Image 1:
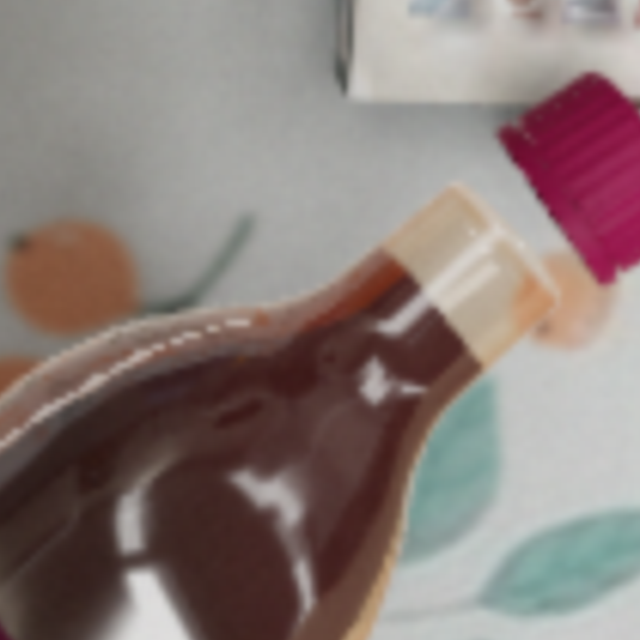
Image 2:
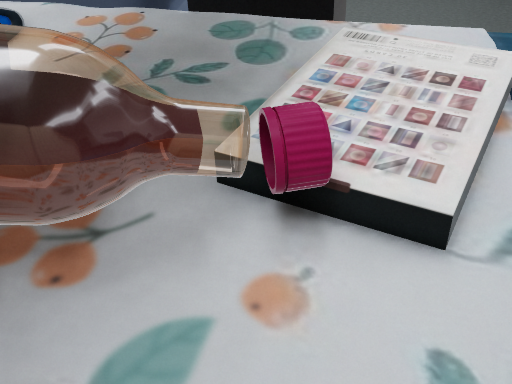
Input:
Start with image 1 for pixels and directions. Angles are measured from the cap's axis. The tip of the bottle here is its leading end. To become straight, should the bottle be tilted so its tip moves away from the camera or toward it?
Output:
It should be tilted so its tip moves toward the camera.

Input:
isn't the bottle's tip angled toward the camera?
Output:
no

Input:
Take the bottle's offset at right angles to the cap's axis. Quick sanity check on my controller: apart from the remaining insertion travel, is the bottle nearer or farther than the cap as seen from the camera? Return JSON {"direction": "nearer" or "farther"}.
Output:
{"direction": "nearer"}

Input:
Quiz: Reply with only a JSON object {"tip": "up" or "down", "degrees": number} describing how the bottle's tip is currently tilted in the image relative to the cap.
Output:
{"tip": "up", "degrees": 7}

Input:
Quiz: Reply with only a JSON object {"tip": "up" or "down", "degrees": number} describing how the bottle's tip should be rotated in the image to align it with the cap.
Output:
{"tip": "down", "degrees": 7}
